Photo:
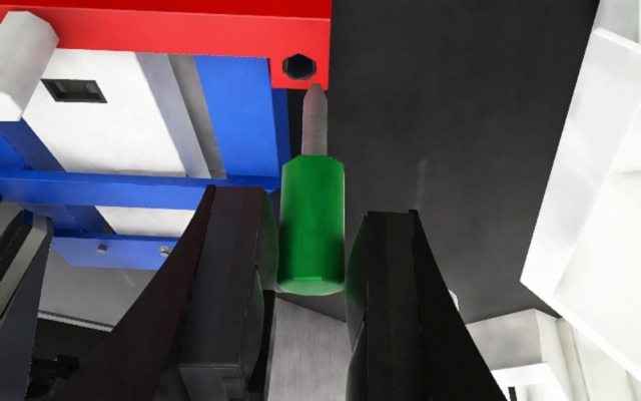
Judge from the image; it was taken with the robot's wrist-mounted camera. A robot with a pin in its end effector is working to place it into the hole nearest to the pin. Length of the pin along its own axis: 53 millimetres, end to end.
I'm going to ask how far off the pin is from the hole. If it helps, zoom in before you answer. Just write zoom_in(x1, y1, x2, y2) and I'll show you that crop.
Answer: zoom_in(210, 20, 420, 230)
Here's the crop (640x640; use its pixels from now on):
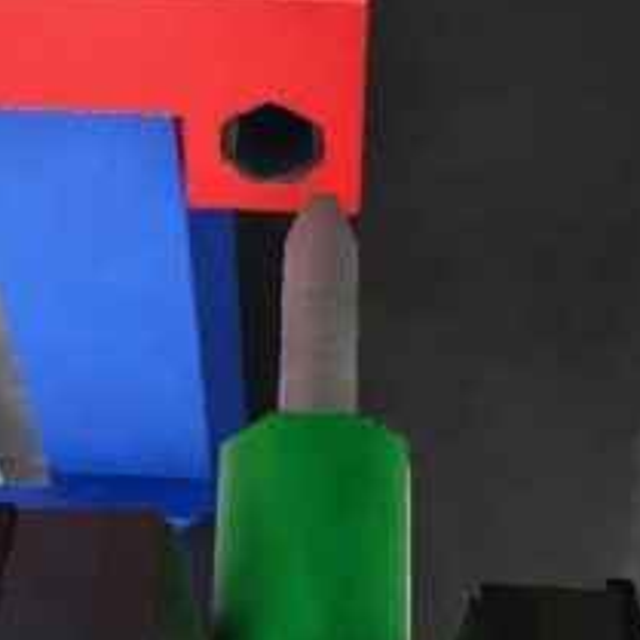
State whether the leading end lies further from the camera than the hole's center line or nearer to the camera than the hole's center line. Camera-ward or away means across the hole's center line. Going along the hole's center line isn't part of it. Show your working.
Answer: Leading end at (321, 198), hole at (272, 147)
Gap along the axis ≈ 8.9 mm
Pushed straight in, it lands at (326, 125)
Its miss has a component of 26.8 px nearer to the camera
Scale that way ≈ 8.67 px/mm
Offset = 26.8 / 8.67 = 3.1 mm
So: Nearer
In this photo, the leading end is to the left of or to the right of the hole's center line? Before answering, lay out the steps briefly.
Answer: Leading end at (321, 198), hole at (272, 147)
Gap along the axis ≈ 8.9 mm
Pushed straight in, it lands at (326, 125)
Its miss has a component of 52.7 px to the right
Scale that way ≈ 11.31 px/mm
Offset = 52.7 / 11.31 = 4.7 mm
So: Right
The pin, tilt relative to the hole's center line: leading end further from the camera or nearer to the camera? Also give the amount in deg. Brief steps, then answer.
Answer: If it were straight, the pin would be seen about 45° from end-on
It's seen about 52° from end-on
Its rear end leans 52 - 45 = 7° further from the camera, so its leading end points nearer to the camera
So: Nearer, 7°
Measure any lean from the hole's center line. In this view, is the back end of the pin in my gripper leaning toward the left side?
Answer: No
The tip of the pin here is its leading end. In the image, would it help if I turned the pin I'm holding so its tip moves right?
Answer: Yes
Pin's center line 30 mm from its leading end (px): (315, 520)
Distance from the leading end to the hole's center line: 5.6 mm
